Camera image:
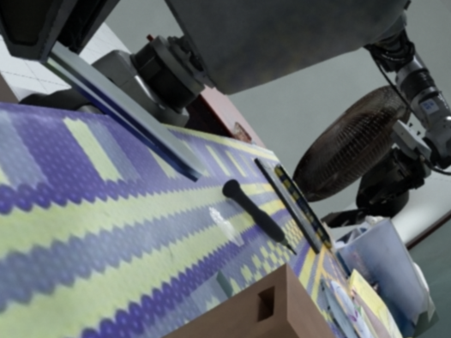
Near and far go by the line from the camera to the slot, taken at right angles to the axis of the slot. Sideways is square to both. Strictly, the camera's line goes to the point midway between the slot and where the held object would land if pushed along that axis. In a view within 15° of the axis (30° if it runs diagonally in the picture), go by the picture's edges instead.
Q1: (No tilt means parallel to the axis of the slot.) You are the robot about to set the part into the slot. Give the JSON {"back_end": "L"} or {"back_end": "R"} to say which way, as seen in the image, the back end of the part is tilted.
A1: {"back_end": "L"}
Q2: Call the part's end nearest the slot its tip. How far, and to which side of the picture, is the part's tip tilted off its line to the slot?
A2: 9° to the right
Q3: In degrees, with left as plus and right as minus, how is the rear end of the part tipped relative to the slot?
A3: +9°
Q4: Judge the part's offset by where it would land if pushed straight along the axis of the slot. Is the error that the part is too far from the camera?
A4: No
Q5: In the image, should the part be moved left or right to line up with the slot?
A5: Left
